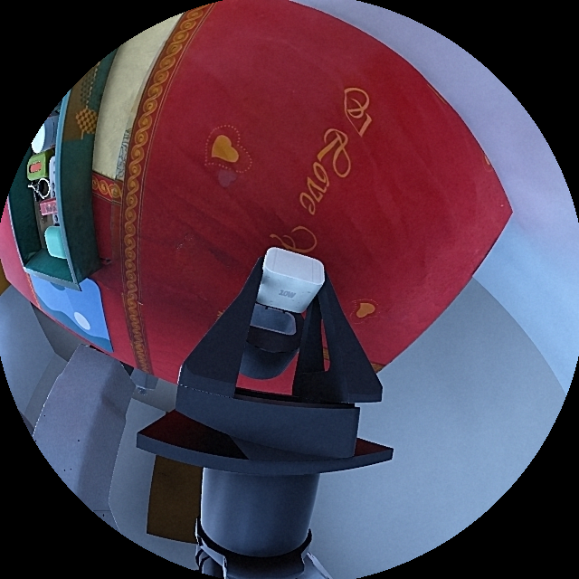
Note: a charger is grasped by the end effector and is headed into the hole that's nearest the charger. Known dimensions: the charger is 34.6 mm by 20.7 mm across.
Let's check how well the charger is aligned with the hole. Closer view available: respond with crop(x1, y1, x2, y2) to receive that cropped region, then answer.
crop(180, 230, 310, 360)
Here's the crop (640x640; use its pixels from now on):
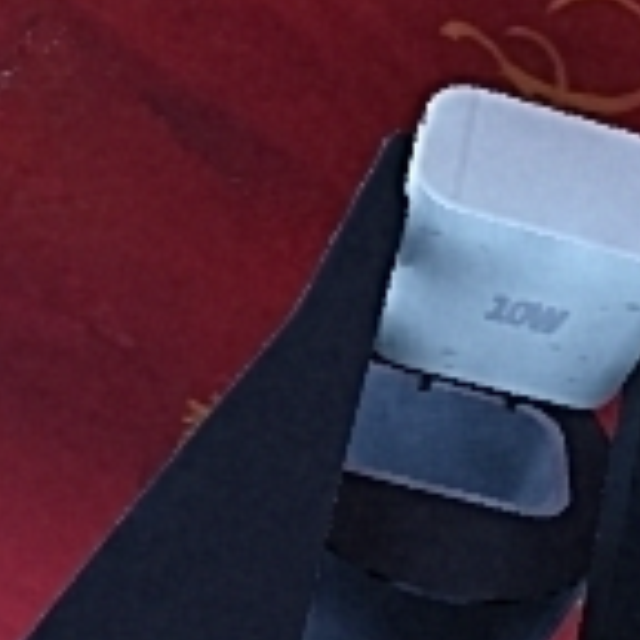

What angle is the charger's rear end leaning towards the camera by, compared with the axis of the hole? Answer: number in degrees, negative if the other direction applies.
+17.3

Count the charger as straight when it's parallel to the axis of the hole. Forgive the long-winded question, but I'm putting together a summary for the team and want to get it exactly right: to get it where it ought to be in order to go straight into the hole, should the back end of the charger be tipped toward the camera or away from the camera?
Away

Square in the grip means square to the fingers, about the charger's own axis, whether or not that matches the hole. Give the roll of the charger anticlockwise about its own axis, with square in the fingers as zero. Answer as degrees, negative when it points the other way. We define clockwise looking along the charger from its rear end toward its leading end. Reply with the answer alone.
-1.1

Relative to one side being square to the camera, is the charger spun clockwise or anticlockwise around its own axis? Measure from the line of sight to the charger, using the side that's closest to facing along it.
anticlockwise

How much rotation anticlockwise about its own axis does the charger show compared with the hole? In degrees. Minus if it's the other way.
-1.6

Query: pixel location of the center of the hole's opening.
[444, 435]

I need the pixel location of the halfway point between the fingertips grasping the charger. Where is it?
[545, 189]

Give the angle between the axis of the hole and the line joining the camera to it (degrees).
49.1

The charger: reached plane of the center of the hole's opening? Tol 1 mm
no

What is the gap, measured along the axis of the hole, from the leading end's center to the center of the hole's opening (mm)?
10.6

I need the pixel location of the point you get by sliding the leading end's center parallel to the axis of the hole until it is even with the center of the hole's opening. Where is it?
[444, 436]
